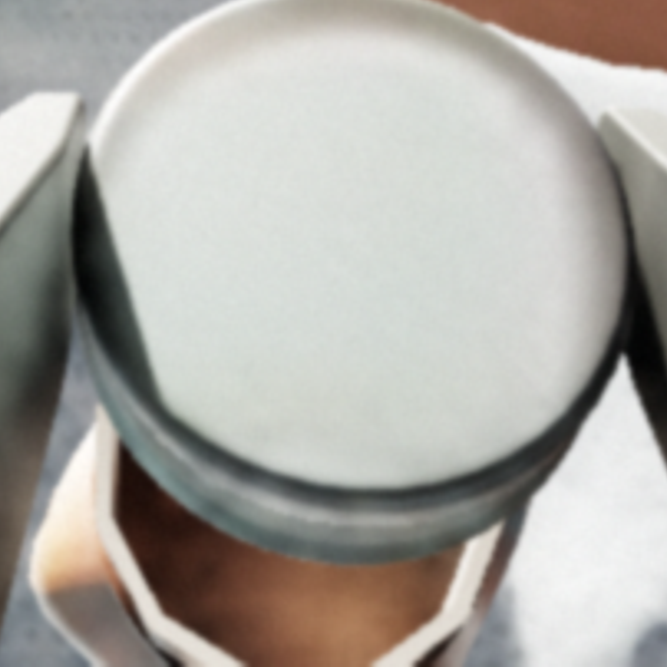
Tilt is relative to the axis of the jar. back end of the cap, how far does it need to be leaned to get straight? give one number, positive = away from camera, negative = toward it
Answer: -4°
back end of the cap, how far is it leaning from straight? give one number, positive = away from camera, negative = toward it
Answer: +4°
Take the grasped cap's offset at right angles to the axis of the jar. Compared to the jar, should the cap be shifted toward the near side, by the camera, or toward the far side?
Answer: Toward the near side, 10 mm.
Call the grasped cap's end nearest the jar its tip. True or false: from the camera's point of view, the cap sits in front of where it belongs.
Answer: False
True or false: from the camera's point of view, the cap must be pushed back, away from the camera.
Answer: False
